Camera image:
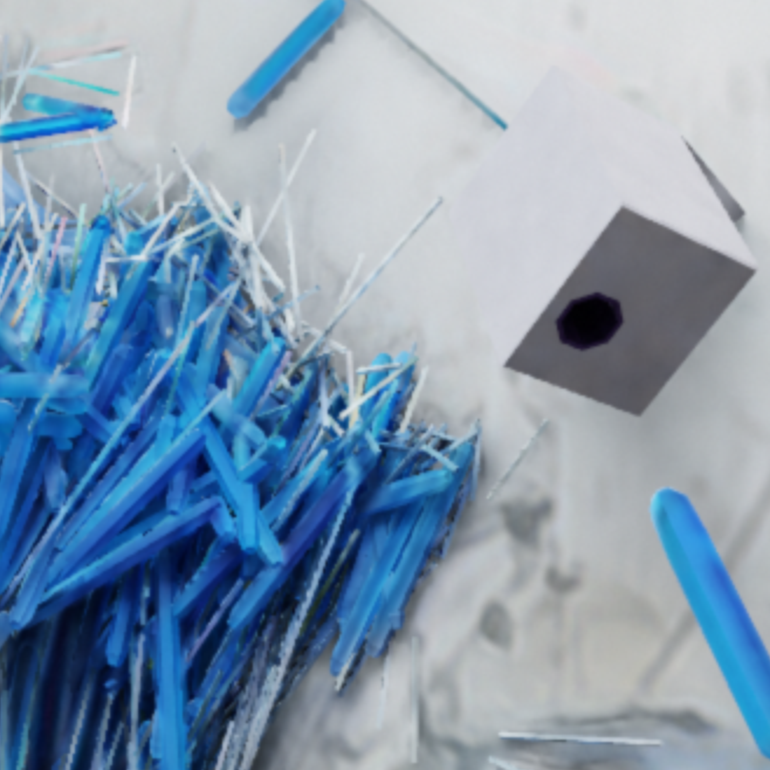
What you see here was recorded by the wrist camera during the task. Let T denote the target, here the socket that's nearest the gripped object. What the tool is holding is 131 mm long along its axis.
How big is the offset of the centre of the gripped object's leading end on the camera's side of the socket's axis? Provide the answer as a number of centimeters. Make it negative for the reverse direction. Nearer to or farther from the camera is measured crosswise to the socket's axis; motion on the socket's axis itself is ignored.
-0.7

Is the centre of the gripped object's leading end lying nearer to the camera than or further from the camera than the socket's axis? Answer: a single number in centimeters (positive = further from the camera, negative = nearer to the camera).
+0.7

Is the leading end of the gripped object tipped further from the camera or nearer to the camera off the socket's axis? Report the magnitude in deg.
0 degrees

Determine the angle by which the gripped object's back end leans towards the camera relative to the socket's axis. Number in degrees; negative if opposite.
0
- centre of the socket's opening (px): [589, 321]
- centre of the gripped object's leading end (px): [663, 495]
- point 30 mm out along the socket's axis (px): [651, 462]
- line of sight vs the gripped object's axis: 48 degrees

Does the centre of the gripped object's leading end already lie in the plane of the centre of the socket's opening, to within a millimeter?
no
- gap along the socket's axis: 3.0 cm
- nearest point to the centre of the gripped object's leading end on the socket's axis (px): [650, 459]
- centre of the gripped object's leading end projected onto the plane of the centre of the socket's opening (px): [602, 357]
